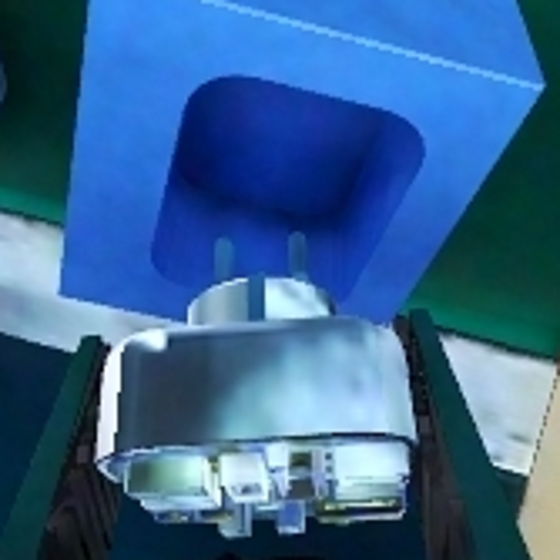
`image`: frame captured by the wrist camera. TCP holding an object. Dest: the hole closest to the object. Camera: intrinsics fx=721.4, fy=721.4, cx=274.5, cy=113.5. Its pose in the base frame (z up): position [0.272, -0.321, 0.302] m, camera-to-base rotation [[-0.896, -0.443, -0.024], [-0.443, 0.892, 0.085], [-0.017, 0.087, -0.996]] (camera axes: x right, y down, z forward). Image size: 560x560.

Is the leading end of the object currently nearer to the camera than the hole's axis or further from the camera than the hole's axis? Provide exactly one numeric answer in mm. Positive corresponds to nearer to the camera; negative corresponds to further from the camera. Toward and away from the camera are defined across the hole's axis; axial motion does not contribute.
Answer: -5.4

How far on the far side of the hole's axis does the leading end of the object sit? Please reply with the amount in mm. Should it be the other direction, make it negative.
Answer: 5.4

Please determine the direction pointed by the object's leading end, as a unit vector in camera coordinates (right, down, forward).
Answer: [-0.05, -0.80, 0.60]

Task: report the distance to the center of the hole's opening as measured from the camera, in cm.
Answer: 18.9 cm

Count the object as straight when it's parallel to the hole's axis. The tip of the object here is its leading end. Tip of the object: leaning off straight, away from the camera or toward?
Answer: Toward

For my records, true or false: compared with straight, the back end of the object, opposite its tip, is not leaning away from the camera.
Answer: False

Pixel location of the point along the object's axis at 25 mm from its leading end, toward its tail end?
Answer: (263, 330)

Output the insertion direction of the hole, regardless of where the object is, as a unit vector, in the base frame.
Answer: [0.20, -0.54, -0.82]

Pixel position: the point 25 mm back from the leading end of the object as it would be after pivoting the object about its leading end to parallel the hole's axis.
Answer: (250, 319)

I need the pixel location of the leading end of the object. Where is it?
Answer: (260, 236)

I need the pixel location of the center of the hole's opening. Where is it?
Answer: (275, 211)

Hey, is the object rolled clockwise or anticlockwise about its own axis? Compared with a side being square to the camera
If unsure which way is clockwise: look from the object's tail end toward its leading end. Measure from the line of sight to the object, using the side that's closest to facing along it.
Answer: anticlockwise

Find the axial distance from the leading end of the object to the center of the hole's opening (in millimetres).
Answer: 4.3

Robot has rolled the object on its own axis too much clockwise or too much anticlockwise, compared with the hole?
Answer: anticlockwise

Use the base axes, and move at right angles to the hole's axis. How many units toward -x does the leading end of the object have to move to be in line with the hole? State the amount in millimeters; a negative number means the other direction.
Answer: 1.6

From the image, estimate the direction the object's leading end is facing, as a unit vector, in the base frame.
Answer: [0.38, -0.64, -0.67]

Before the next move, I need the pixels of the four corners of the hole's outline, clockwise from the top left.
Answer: (194, 61), (444, 125), (334, 320), (143, 278)

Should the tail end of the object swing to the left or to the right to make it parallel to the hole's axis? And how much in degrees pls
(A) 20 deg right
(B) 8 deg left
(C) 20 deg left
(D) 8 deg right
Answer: B
